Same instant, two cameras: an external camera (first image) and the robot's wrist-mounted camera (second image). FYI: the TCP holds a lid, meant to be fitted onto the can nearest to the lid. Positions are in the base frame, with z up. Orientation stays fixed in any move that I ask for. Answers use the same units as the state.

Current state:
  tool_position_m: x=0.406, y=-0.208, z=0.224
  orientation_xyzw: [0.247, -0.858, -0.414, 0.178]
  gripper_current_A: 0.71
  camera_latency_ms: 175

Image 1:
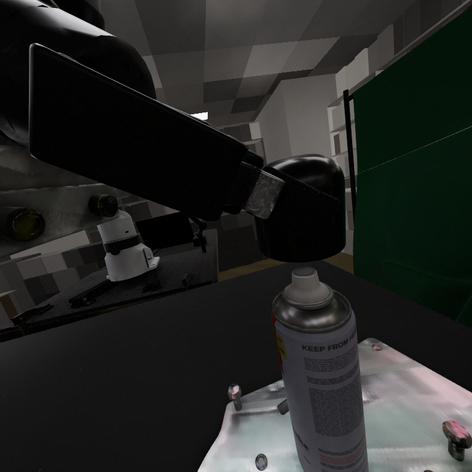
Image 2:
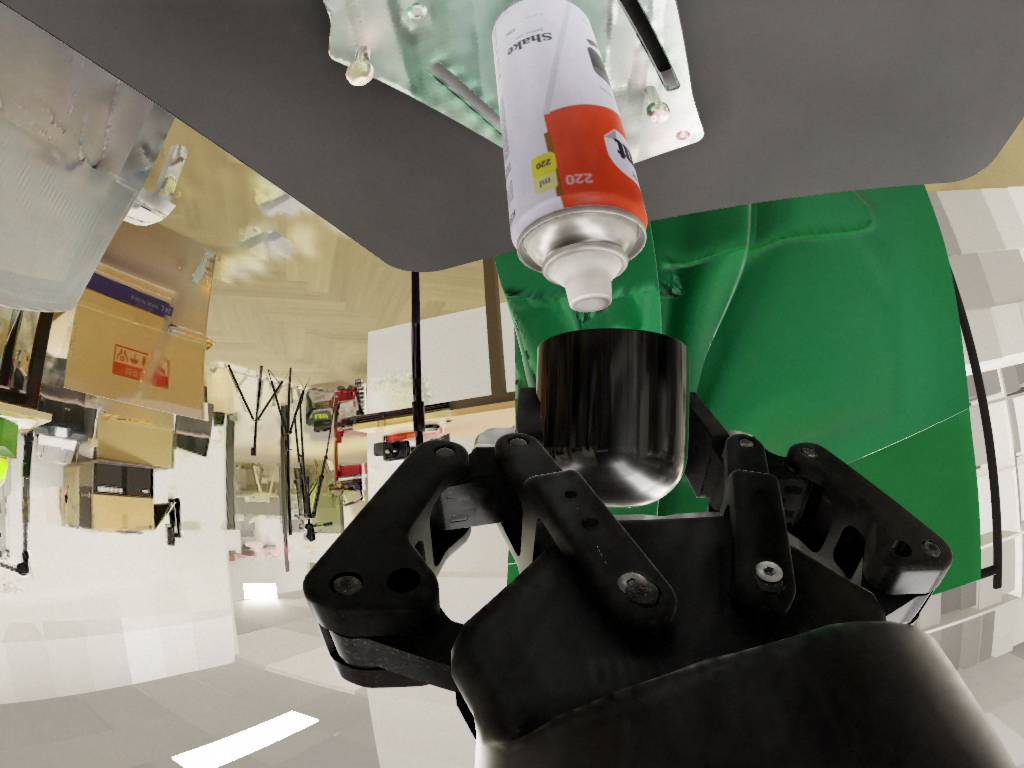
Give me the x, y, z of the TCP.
x=0.406, y=-0.208, z=0.224
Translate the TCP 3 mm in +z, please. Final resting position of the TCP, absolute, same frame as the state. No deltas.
x=0.406, y=-0.208, z=0.227
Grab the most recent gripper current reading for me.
0.71 A
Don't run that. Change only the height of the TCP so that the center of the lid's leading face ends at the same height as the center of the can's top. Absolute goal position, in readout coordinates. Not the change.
x=0.406, y=-0.208, z=0.206
